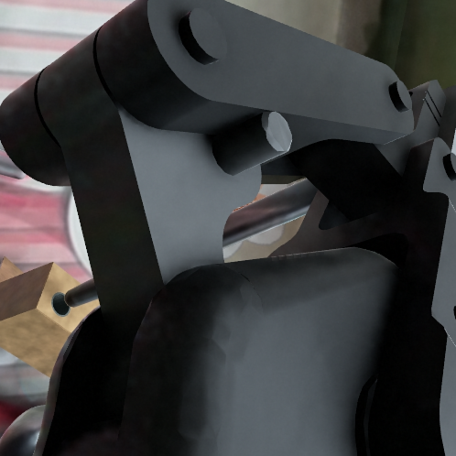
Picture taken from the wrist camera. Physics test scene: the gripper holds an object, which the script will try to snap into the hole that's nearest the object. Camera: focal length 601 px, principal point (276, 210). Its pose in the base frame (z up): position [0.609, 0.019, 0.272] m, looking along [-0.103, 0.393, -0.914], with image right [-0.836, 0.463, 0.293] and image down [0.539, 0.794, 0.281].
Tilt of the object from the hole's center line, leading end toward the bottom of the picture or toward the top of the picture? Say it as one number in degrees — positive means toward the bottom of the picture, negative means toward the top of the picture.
3
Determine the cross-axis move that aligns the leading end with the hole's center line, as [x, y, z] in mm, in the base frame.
[-0.3, 0.9, -0.5]
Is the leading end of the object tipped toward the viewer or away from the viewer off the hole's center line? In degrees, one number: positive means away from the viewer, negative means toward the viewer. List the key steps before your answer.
If it were straight, the object would be seen about 47° from end-on
It's seen about 41° from end-on
Its back end leans 47 - 41 = 6° toward the viewer, so its leading end points away from the viewer
So: 6
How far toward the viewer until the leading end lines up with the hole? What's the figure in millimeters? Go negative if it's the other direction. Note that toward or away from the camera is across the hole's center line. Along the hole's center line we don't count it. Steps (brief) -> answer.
Leading end at (70, 299), hole at (61, 304)
Gap along the axis ≈ 5.6 mm
Pushed straight in, it lands at (58, 303)
Its miss has a component of 1.8 px toward the viewer
Scale that way ≈ 2.02 px/mm
Offset = 1.8 / 2.02 = 0.9 mm
So: -0.9
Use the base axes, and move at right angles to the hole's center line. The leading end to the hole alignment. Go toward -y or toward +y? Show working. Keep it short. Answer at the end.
Move toward the bottom of the picture ≈ 0.6 mm, along [0.23, 0.89, 0.39]
Move away from the viewer ≈ 0.9 mm, along [-0.46, 0.45, -0.77]
y: 0.6 × 0.89 + 0.9 × 0.45 = 0.9 mm
So: +y
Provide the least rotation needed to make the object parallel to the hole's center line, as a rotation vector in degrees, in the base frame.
[-3, -4, -5]
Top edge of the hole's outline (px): (57, 294)
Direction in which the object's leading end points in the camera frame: [-0.81, 0.35, 0.47]
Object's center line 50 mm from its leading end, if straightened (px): (182, 259)
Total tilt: 7°
